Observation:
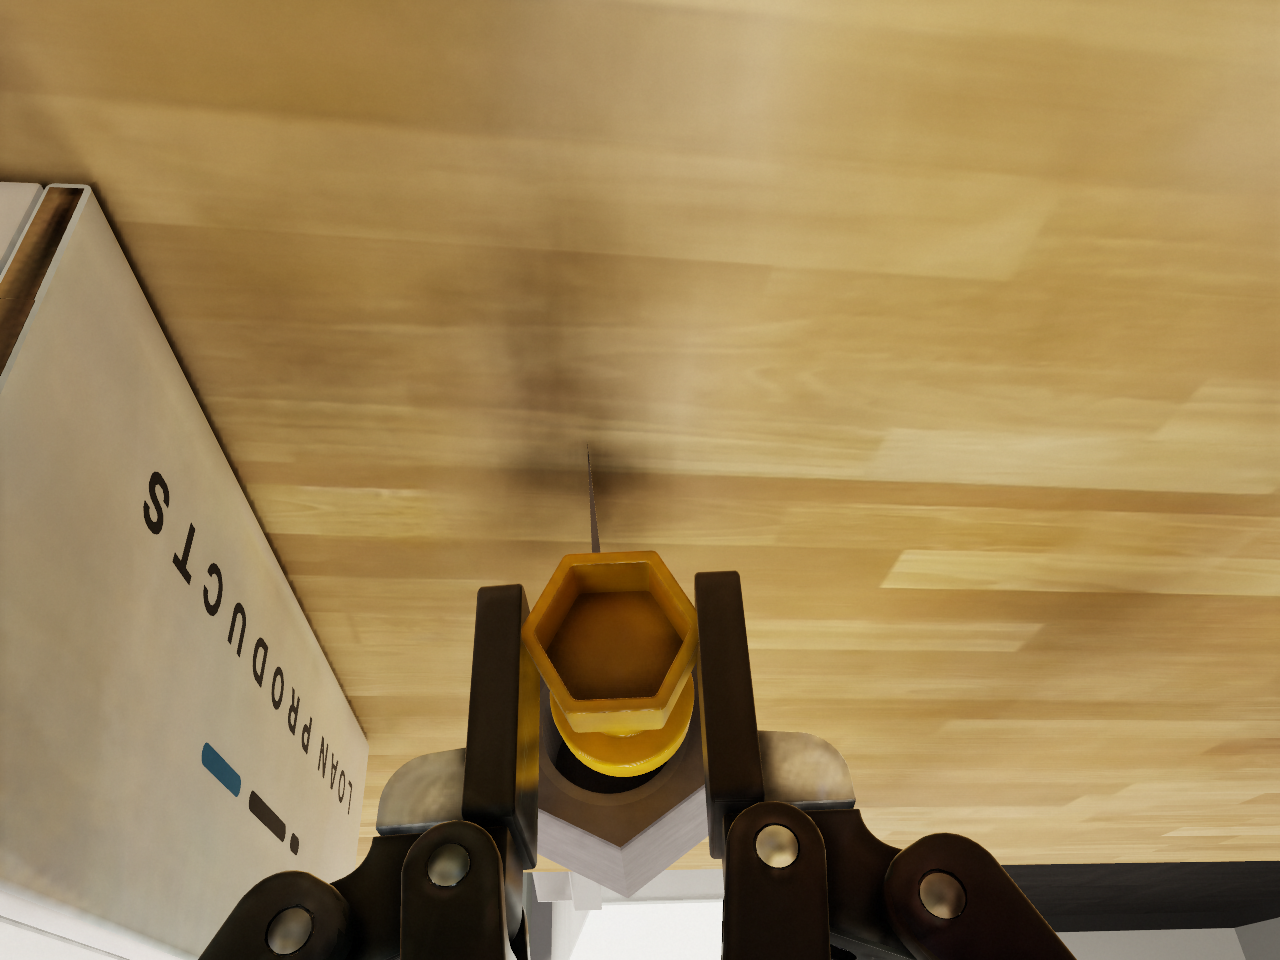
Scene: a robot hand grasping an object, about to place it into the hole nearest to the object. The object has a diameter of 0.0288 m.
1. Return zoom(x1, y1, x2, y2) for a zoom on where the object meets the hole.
zoom(430, 420, 910, 900)
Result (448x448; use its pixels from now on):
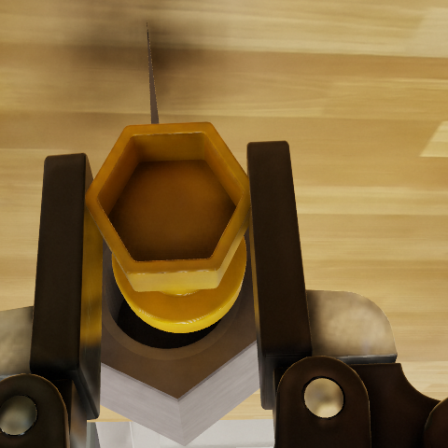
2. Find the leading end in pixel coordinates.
[181, 268]
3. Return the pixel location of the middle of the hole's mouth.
[168, 283]
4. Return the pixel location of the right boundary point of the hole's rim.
[231, 276]
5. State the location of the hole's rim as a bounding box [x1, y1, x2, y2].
[104, 224, 231, 348]
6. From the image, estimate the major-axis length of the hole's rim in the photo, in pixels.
128 px
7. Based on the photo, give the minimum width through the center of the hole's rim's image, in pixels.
123 px
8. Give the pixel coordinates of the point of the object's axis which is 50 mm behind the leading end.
[173, 216]
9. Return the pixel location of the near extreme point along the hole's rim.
[175, 348]
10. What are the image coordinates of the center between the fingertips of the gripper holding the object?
[171, 178]
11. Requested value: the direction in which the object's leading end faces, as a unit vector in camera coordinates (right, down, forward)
[0.01, 0.41, 0.91]
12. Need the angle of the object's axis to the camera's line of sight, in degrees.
10°
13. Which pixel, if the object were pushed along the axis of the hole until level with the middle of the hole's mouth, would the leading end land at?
[181, 275]
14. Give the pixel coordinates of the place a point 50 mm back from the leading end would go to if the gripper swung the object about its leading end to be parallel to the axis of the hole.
[172, 171]
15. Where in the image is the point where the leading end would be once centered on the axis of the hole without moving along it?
[167, 276]
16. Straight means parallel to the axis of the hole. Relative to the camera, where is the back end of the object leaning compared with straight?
Toward the camera
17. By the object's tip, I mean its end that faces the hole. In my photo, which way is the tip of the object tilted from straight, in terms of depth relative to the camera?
Away from the camera
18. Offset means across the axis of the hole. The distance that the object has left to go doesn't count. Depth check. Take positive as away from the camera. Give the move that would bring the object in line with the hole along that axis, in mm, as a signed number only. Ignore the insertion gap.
-2
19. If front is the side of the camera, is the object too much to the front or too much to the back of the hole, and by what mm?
Too much to the back, 2 mm.
